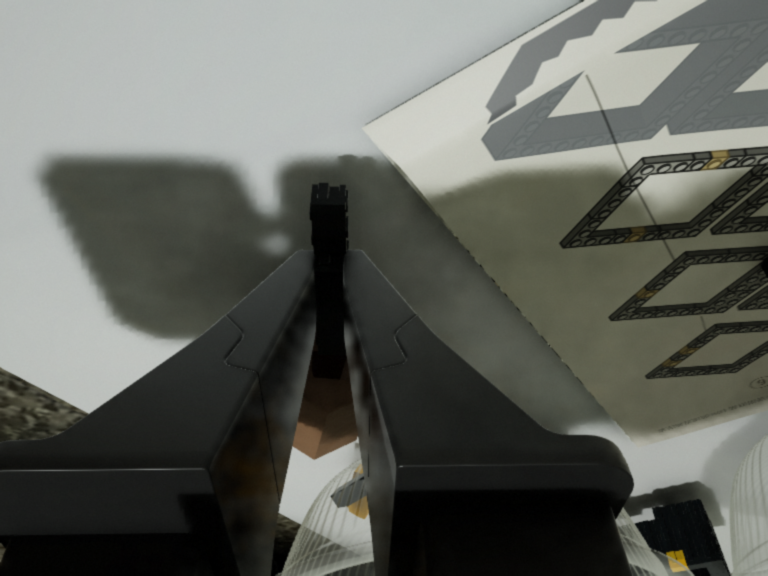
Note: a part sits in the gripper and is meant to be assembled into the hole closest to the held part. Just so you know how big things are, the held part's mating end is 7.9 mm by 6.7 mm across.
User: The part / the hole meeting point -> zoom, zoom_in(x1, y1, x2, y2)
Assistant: zoom_in(230, 200, 420, 390)
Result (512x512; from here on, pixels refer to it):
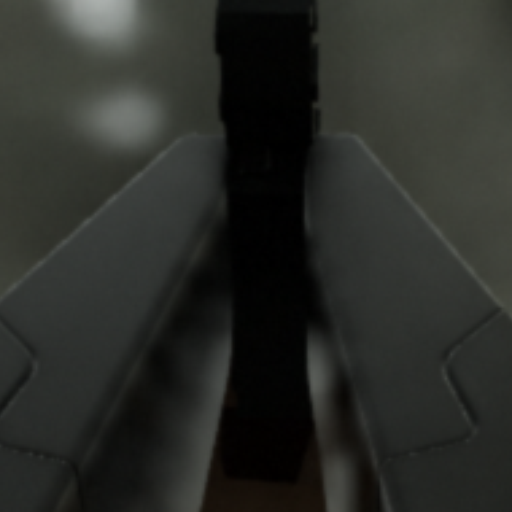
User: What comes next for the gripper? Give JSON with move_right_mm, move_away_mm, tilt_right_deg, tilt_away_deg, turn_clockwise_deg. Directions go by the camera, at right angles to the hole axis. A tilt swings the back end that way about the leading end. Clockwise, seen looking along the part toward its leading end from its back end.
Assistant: {"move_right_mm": 0.5, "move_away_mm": -1.7, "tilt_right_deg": 11, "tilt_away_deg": -3, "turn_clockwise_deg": -1}
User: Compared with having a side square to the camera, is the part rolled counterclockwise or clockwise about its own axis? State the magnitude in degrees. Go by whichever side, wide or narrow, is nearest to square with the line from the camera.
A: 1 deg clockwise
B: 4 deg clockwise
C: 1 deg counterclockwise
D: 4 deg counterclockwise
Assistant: B
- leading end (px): [278, 390]
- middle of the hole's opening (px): [268, 445]
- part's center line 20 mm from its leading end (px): [271, 235]
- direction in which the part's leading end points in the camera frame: [-0.03, 0.70, 0.71]
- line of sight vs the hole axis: 34 deg
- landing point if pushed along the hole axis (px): [267, 429]
